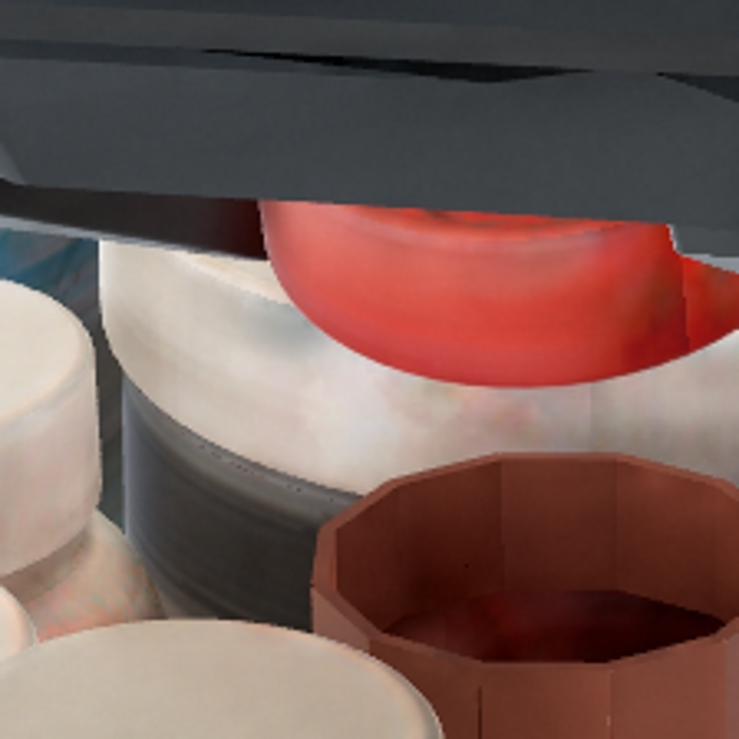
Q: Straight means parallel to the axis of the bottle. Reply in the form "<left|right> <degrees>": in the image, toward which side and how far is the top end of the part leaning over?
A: left 4.1
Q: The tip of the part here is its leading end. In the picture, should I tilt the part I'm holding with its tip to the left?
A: Yes
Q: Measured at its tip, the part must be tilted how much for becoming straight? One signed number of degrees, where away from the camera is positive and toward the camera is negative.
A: -13.6°
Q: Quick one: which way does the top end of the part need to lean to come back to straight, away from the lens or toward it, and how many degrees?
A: Away from the lens, 13.6°
